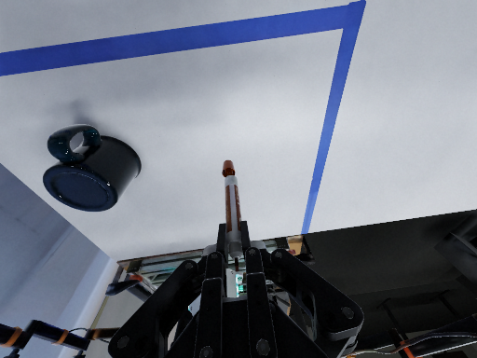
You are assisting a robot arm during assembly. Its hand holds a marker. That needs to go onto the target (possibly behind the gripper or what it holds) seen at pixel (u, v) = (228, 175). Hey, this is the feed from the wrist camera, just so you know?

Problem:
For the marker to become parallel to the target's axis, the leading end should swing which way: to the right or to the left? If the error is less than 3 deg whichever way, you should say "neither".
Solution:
neither
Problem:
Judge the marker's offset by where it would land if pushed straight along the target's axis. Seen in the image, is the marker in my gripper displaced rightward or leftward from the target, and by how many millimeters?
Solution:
Rightward, 2.4 mm
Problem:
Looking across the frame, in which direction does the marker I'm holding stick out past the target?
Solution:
To the right.
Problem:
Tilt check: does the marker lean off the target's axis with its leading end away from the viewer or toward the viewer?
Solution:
Toward
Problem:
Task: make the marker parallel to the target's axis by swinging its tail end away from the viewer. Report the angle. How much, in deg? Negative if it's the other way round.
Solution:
-4
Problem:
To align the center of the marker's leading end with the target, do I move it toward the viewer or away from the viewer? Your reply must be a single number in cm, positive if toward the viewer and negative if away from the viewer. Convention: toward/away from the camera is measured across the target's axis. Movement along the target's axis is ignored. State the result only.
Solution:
+0.55
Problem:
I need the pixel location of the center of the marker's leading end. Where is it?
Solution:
(231, 180)
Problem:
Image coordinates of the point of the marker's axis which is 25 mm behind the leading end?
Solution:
(231, 193)
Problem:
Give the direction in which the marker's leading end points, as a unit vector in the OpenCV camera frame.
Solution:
[-0.08, -0.66, 0.74]
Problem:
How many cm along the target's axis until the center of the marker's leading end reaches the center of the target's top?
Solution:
0.33 cm
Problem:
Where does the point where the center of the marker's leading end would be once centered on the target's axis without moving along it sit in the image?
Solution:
(228, 176)
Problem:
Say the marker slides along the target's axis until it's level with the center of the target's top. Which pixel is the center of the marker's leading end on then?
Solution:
(230, 178)
